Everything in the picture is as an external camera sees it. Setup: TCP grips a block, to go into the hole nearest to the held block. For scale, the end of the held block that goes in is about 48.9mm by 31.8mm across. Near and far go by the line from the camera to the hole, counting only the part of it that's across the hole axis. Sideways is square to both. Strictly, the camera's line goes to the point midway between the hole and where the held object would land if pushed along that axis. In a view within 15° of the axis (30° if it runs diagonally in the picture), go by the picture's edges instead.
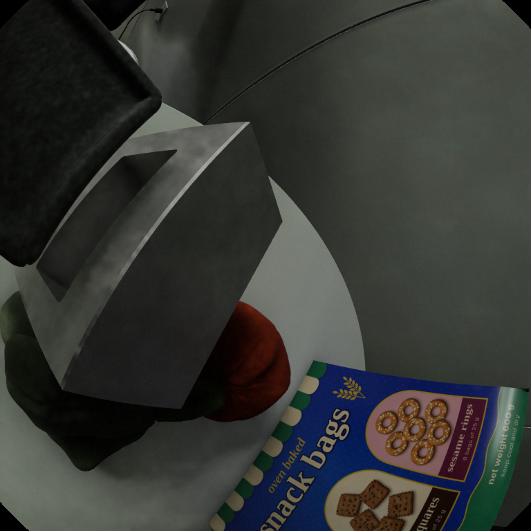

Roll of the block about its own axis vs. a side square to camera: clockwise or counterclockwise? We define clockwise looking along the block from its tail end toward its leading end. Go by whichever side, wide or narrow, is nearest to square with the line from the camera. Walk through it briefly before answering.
Across its leading end, its midline runs from (33, 263) to (138, 126)
Square to the camera, that would run from (35, 258) to (146, 120)
So it's rolled about 15° counterclockwise
Answer: counterclockwise
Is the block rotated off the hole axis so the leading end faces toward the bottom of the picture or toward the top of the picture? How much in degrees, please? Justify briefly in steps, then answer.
Leading end at (85, 184)
20 mm back along its center line: (32, 134)
If it were straight, that would be at (37, 125)
The difference has a component of 9.2 px toward the bottom of the picture
At about 4.42 px/mm, that's 9.2 / 4.42 = 2.1 mm
Its tail end leans asin(2.1 / 20) = 6° that way, so its leading end points toward the top of the picture
Answer: up, 6°
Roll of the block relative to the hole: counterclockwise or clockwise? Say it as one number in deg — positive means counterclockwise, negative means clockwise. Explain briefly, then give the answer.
Across its leading end, its midline runs from (33, 263) to (138, 126)
Matched to the hole, that would run from (34, 263) to (140, 124)
So it's rolled about 3° counterclockwise
Answer: 3
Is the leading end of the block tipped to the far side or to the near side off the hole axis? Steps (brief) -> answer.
If it were straight, the block would be seen about 76° from end-on
It's seen about 88° from end-on
Its tail end leans 88 - 76 = 12° to the far side, so its leading end points to the near side
Answer: near side
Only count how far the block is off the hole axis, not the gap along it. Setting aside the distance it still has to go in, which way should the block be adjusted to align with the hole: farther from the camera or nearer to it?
Farther
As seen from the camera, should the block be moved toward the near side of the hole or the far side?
far
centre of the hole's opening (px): (93, 210)
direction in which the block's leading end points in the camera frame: [0.47, 0.52, 0.72]
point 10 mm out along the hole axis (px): (72, 187)
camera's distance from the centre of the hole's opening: 7.9 cm
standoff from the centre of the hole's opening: 10.0 mm
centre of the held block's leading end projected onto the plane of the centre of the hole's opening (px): (108, 210)
